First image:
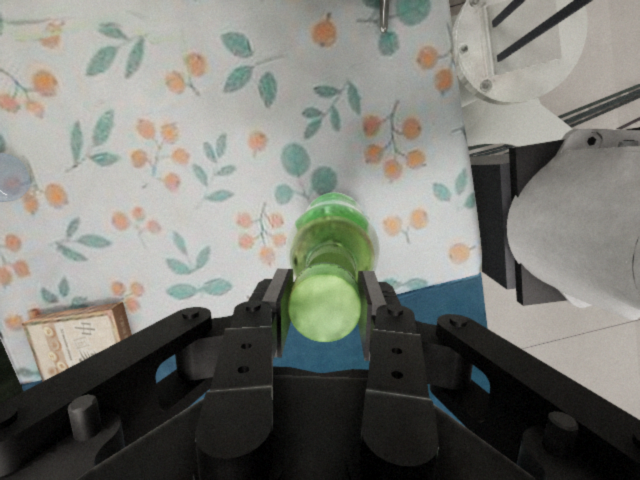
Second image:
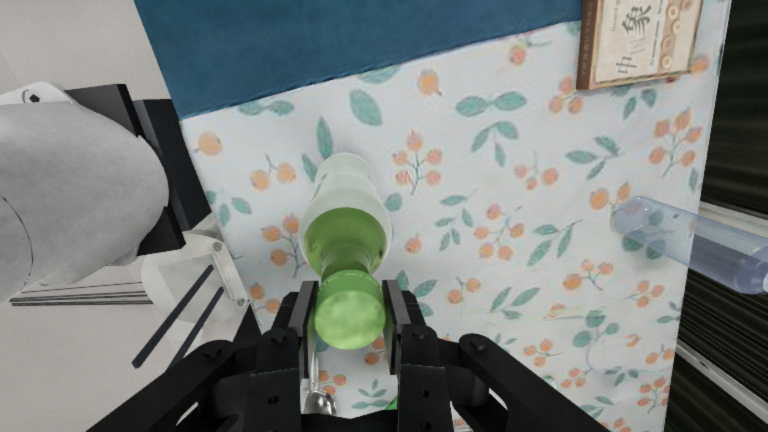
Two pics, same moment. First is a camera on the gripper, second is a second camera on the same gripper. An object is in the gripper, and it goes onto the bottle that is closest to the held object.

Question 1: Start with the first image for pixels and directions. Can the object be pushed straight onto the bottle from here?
No. Move the object 1.7 mm to the right and 2.3 mm toward the viewer. Then slide it straight on.
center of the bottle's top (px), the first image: [330, 276]
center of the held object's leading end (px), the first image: [325, 294]
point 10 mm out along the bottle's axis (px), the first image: [330, 283]
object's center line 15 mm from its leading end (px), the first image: [324, 307]
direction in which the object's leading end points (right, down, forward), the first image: [0.04, -0.20, 0.98]
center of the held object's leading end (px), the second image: [350, 298]
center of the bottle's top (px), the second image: [346, 280]
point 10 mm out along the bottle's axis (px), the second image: [346, 291]
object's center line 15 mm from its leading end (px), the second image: [350, 319]
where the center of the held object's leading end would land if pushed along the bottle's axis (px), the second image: [349, 276]
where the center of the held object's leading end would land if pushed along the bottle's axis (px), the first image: [326, 280]
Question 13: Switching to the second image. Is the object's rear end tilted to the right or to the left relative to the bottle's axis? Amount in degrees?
left, 1°
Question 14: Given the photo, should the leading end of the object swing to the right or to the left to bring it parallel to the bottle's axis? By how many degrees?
left, 1°
